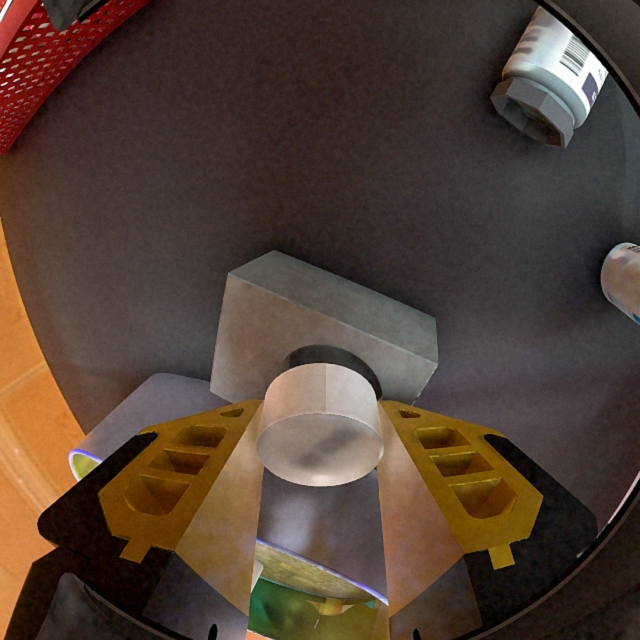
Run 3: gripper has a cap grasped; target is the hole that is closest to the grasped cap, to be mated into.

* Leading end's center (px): (320,405)
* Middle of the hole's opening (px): (327,393)
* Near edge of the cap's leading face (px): (340,364)
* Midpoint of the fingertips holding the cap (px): (321,414)
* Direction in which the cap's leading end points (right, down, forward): [0.01, -0.51, 0.86]
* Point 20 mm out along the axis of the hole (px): (308,433)
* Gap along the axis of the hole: 7.2 mm
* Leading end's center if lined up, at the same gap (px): (321,406)
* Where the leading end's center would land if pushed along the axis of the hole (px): (326,392)

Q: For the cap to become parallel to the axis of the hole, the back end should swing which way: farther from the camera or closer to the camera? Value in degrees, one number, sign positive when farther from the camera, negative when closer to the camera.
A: -1

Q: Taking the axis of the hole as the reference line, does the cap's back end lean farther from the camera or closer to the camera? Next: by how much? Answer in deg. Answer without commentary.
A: Farther, 1°

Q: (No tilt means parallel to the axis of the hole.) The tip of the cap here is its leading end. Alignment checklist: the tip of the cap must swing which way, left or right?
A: right

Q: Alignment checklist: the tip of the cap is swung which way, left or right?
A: left

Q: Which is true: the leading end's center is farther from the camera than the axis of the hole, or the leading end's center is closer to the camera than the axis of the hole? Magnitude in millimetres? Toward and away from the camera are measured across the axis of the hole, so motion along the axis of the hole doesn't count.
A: Closer, 0.4 mm
